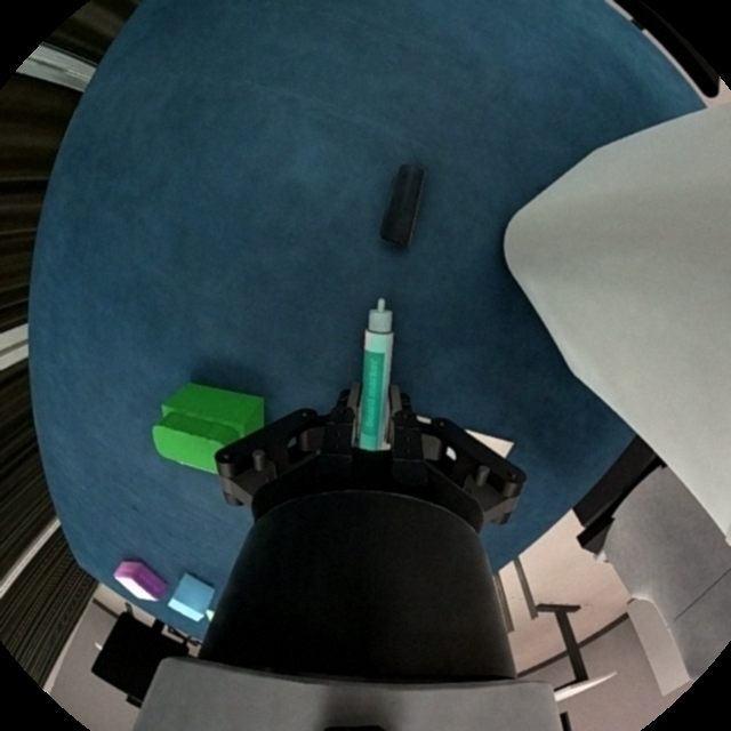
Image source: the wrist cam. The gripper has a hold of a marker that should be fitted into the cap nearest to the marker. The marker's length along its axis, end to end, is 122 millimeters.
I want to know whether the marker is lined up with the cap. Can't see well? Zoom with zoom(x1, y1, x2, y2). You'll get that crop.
zoom(280, 210, 490, 420)
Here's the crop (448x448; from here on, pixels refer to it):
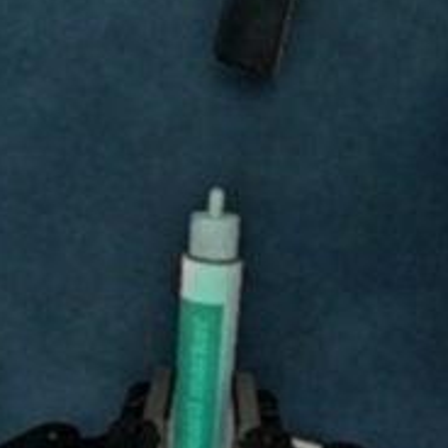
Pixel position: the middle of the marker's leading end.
[217, 188]
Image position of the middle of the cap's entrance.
[245, 67]
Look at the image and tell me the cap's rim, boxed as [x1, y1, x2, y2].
[218, 61, 271, 74]
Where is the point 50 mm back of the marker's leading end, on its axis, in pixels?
[205, 363]
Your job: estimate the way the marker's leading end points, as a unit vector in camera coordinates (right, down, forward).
[0.05, -0.94, -0.33]
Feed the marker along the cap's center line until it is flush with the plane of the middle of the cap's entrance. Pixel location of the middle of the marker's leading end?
[246, 67]
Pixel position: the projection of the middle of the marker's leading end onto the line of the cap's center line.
[216, 188]
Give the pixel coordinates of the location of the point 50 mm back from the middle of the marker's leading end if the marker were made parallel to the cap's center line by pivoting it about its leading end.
[176, 356]
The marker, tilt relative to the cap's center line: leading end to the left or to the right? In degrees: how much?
Left, 10°
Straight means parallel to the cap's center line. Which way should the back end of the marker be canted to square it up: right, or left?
It should be canted left.
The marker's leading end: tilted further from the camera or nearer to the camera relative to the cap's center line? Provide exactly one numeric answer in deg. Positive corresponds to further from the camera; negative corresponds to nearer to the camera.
2
